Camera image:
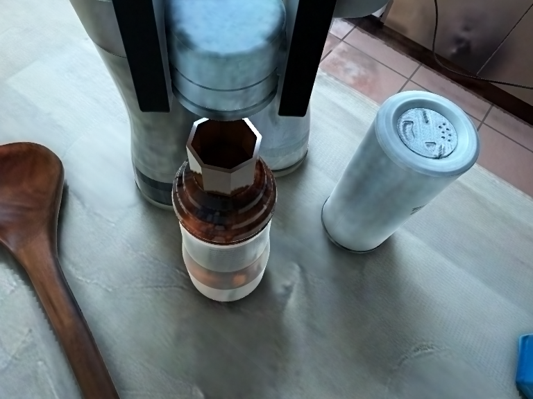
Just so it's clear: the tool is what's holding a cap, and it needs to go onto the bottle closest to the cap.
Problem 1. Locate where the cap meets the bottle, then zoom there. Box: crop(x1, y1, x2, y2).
crop(110, 0, 350, 240)
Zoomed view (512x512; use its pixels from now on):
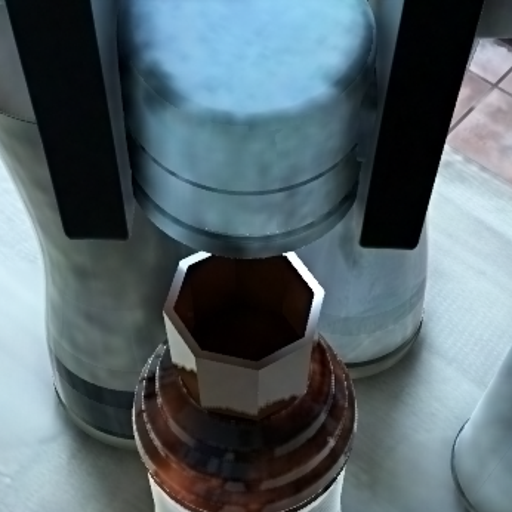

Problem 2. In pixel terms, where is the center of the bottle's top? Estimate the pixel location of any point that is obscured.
(245, 300)

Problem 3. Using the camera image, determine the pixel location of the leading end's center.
(246, 163)

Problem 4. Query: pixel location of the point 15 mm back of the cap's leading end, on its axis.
(247, 64)

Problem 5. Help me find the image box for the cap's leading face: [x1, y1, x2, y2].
[124, 75, 361, 261]

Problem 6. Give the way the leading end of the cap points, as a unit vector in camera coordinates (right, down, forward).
[-0.11, 0.40, 0.91]

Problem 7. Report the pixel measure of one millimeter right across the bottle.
6.7

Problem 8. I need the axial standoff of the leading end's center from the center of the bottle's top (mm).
24.0

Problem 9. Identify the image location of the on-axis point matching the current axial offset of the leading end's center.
(243, 187)

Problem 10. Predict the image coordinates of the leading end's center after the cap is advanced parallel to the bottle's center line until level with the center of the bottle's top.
(247, 278)

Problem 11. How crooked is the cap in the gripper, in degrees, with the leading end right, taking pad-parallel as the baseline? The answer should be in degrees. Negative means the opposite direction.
0

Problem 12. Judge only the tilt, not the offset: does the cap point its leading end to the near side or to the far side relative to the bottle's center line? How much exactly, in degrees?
2 deg to the far side

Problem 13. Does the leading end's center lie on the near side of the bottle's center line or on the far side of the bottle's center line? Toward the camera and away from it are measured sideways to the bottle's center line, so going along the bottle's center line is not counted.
far side

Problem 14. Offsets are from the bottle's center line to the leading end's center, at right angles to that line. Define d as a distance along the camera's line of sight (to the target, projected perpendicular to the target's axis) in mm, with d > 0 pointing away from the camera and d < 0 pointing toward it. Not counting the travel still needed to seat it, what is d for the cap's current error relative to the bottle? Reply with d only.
4.0
